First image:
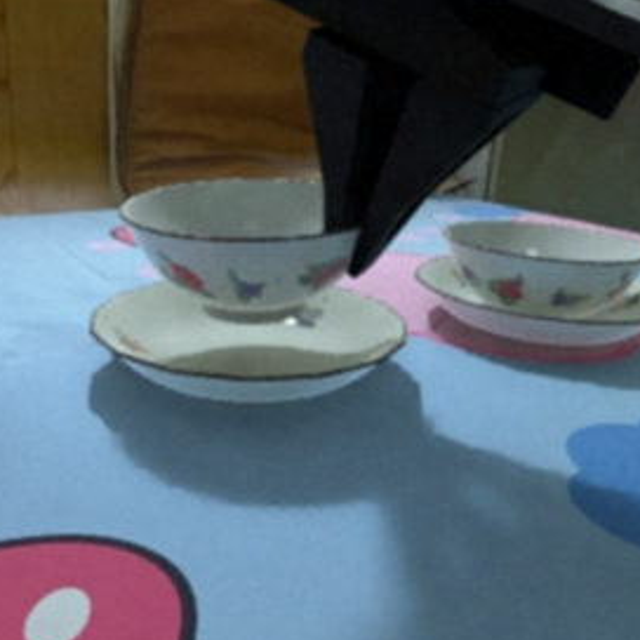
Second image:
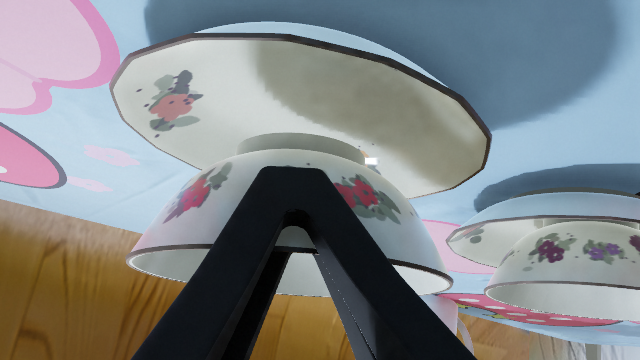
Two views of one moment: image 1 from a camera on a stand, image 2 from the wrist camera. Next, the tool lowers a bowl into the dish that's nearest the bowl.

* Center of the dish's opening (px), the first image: (250, 315)
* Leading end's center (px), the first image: (254, 303)
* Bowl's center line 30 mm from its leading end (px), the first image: (253, 223)
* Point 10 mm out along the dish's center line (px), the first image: (251, 289)
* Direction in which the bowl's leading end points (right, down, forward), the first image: [0.00, 0.94, 0.35]
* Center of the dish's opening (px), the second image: (299, 144)
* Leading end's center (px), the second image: (300, 158)
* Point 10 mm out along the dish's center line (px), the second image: (294, 173)
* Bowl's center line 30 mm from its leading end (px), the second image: (292, 254)
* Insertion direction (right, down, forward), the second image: [0.15, -0.94, 0.32]
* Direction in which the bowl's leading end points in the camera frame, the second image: [0.06, -0.95, 0.31]
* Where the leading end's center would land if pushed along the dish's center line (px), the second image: (303, 142)
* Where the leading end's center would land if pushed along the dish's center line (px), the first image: (254, 317)
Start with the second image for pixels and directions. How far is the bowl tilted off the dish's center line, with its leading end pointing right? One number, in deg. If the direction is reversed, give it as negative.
-5
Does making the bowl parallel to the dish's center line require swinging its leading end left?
No
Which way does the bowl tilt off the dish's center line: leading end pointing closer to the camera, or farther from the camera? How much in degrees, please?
0 degrees
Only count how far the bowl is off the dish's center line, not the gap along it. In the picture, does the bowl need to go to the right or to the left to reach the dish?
It needs to go to the left.
